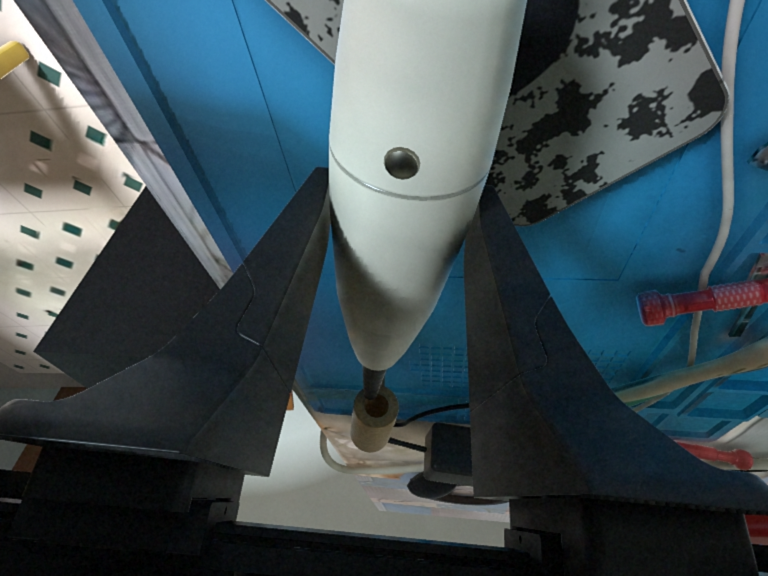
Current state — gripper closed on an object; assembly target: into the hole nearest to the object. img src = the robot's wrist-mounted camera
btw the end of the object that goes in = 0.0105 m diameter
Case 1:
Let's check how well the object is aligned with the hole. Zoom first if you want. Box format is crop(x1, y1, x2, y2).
crop(330, 340, 430, 440)
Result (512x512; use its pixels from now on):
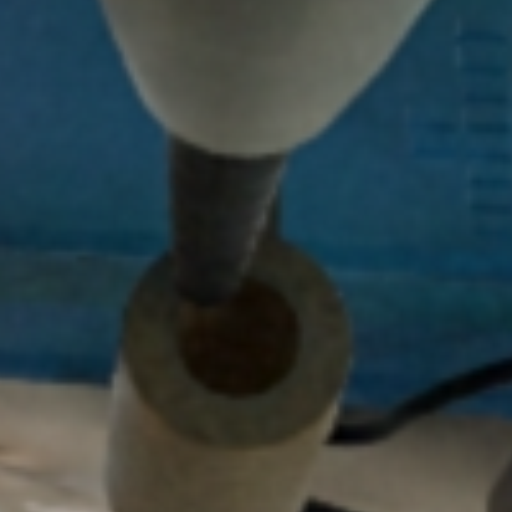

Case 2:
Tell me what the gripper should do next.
Move the object 4.0 mm to the right and 3.4 mm toward the viewer. Then guide it straight in.
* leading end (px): (206, 274)
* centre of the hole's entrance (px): (238, 335)
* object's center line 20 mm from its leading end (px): (222, 175)
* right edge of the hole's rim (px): (300, 349)
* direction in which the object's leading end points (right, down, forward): [-0.09, 0.60, 0.79]
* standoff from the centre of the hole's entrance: 3.8 mm
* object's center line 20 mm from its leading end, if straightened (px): (225, 177)
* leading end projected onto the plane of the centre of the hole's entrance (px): (203, 291)
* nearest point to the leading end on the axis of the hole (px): (242, 319)
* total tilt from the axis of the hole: 1 deg
